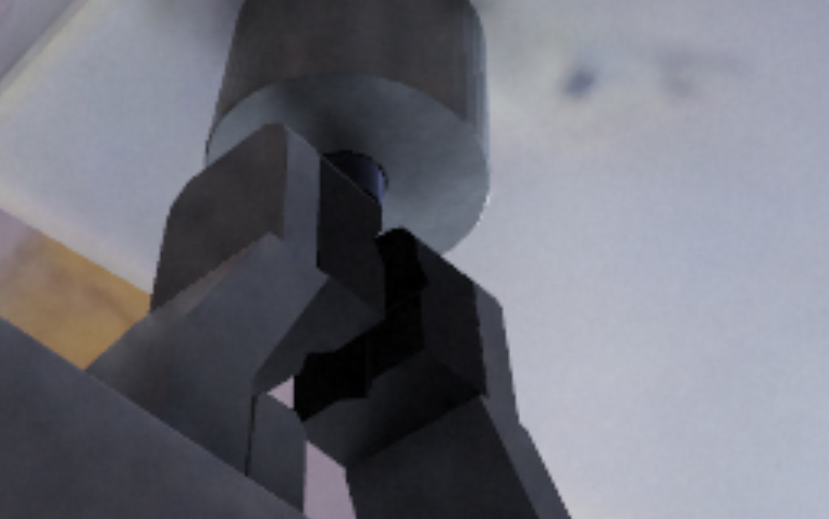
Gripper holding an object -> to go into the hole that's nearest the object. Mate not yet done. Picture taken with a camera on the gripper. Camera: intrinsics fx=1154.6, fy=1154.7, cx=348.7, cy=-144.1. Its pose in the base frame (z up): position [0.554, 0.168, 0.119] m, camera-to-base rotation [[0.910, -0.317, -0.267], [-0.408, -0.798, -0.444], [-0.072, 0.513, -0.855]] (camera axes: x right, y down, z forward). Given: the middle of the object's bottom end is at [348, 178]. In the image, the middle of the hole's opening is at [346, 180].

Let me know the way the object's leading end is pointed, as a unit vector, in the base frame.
[-0.04, 0.00, -1.00]
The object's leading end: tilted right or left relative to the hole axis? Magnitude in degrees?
2° left
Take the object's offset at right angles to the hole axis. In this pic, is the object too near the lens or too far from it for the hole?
Too near
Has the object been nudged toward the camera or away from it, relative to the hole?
Toward it
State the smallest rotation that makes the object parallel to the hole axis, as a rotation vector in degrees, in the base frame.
[0, -2, 0]
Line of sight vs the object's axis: 46°
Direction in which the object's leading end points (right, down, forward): [0.04, -0.50, 0.87]
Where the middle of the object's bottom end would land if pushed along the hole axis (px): [349, 170]
